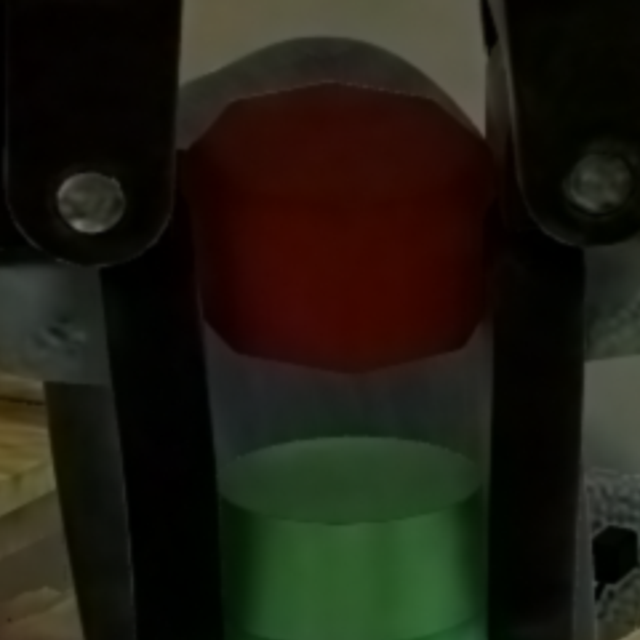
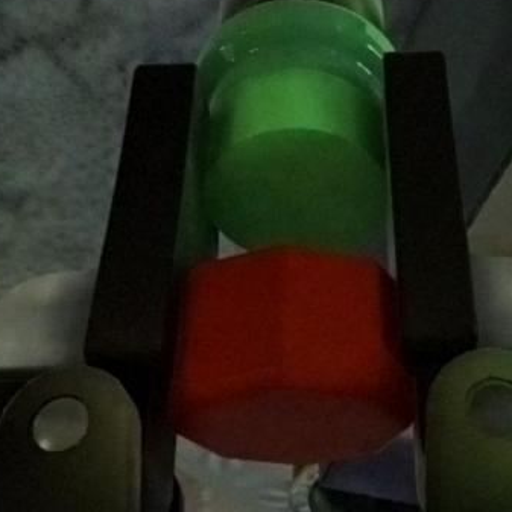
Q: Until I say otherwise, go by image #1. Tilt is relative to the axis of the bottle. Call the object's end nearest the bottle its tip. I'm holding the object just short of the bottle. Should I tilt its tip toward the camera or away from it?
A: Toward the camera.
